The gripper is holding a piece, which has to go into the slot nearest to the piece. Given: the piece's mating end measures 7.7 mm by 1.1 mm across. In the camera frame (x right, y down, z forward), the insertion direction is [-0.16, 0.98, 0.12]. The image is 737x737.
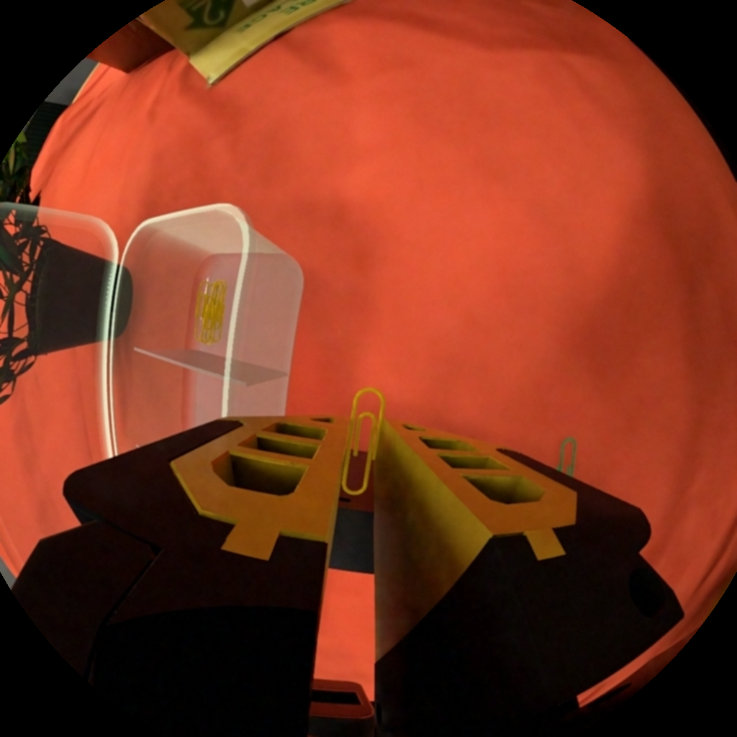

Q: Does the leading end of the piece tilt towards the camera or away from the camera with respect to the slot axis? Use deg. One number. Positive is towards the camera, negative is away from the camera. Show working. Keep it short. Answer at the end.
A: Leading end at (353, 494)
30 mm back along its center line: (366, 404)
If it were straight, that would be at (368, 404)
The difference has a component of 0.5 px towards the camera
At about 0.86 px/mm, that's 0.5 / 0.86 = 0.6 mm
Its tail end leans asin(0.6 / 30) = 1° that way, so its leading end points away from the camera
Final answer: -1
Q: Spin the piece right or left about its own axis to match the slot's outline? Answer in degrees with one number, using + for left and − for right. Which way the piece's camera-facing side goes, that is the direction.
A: 3
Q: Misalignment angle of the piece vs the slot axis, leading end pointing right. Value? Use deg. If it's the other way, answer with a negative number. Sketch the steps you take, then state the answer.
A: Leading end at (353, 494)
30 mm back along its center line: (366, 404)
If it were straight, that would be at (368, 404)
The difference has a component of 2.5 px left
At about 3.57 px/mm, that's 2.5 / 3.57 = 0.7 mm
Its tail end leans asin(0.7 / 30) = 1° that way, so its leading end points right
Final answer: 1
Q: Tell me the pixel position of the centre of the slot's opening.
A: (337, 498)
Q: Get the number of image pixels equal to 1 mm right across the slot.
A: 3.2
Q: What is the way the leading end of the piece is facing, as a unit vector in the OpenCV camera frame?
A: [-0.14, 0.98, 0.14]
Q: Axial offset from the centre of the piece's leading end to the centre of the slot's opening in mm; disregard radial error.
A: 2.6 mm
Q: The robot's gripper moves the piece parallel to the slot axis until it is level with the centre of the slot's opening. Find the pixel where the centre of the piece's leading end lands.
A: (351, 501)
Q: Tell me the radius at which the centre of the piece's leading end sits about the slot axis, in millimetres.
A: 4.7
